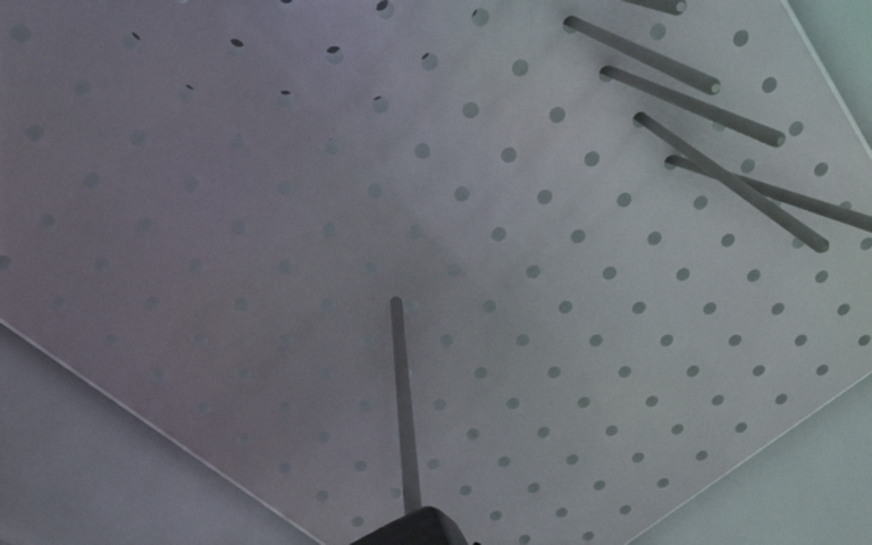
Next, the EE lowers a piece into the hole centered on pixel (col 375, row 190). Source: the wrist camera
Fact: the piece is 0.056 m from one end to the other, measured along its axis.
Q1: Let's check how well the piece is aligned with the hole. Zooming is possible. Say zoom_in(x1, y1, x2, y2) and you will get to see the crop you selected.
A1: zoom_in(210, 170, 540, 500)
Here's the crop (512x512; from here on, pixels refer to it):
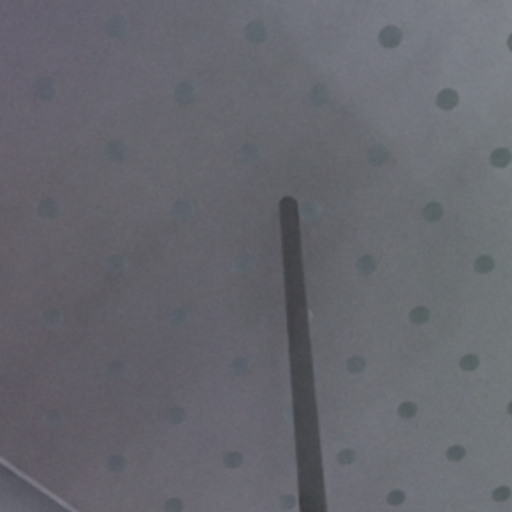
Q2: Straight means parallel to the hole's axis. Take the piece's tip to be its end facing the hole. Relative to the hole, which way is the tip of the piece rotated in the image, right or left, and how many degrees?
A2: Right, 4.6 degrees
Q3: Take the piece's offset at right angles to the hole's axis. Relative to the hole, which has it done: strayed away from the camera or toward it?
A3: away
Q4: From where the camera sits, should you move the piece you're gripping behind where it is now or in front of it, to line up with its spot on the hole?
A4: In front
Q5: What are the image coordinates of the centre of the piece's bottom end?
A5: (287,201)
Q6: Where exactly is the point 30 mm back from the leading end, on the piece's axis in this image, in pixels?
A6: (305,413)
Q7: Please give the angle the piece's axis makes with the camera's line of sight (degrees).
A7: 28.9°
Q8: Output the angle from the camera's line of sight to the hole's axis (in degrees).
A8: 21.0°
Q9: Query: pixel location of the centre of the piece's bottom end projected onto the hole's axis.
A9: (278,114)
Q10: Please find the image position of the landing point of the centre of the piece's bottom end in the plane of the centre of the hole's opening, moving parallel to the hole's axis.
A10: (264,109)
